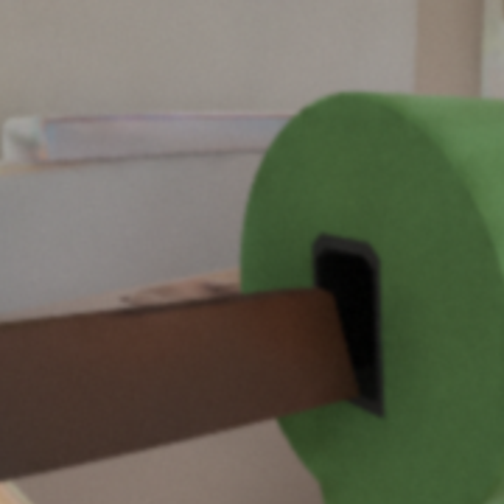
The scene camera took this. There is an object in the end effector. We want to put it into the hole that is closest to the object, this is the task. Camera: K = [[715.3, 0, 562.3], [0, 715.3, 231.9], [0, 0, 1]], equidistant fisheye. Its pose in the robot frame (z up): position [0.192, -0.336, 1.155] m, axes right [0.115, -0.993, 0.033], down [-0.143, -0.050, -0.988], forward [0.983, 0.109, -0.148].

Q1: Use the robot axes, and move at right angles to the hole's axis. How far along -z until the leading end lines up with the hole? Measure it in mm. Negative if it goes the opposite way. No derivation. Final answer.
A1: -0.5

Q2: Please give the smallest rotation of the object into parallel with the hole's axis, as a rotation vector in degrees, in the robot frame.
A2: [-1, -2, 0]

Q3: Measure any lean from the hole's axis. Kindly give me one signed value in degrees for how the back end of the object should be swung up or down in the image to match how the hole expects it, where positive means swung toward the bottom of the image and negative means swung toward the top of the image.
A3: +2.3°

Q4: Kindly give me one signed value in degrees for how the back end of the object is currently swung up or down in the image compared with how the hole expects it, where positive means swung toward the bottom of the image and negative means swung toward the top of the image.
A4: -2.3°

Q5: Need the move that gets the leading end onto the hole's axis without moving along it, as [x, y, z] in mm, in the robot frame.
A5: [2.0, 3.6, 0.5]

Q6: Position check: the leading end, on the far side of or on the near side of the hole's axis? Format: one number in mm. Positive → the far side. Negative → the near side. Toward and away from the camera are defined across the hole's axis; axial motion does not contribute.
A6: -3.7

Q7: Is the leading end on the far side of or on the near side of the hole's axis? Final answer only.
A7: near side

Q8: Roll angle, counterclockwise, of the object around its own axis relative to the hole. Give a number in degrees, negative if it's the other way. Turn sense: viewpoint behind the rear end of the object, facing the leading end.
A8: 24.6

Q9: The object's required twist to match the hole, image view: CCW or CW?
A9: CW

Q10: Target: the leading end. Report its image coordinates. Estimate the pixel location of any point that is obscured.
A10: (345, 341)

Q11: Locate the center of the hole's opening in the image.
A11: (345, 323)

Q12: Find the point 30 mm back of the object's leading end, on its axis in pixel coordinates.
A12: (73, 392)

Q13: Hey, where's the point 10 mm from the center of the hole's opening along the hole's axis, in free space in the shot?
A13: (271, 339)

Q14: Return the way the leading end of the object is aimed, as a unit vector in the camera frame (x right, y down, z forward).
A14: [0.60, -0.06, 0.80]

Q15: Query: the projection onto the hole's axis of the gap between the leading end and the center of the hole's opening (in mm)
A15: 3.2 mm

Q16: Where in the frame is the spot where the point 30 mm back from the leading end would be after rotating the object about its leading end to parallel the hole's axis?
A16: (76, 405)

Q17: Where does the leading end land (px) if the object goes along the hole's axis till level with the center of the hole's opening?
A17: (368, 335)

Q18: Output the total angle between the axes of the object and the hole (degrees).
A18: 2.3°
